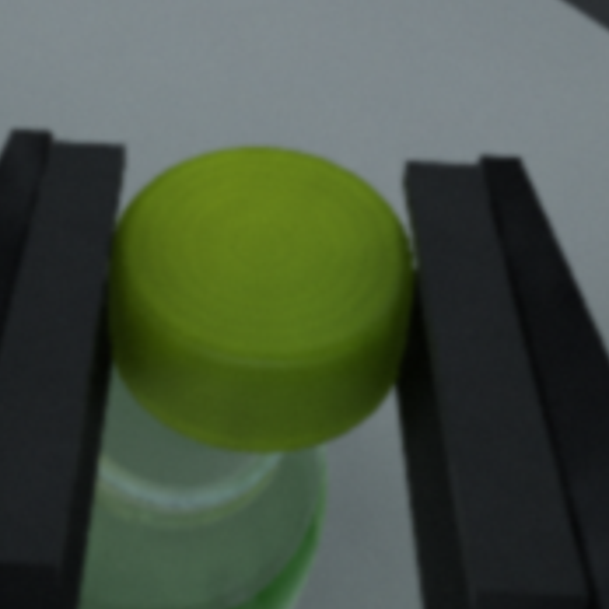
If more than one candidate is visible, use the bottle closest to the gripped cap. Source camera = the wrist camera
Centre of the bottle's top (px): (200, 342)
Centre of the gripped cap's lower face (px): (256, 330)
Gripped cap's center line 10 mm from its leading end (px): (261, 265)
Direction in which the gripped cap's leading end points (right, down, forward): [-0.03, 0.71, 0.70]
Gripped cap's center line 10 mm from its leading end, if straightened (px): (286, 288)

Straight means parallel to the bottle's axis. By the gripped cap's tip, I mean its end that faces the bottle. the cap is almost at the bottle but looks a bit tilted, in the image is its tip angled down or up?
its tip is angled down.

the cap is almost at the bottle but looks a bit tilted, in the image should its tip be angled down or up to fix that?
its tip should be angled up.

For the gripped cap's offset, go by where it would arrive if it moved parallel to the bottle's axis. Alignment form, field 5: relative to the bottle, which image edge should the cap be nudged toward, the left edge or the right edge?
Left edge

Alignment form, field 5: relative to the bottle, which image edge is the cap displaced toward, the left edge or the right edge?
Right edge

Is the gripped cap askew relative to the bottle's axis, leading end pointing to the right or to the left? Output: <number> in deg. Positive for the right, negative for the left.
13

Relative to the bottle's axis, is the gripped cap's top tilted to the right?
No

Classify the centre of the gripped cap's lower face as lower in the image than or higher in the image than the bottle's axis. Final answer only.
Lower
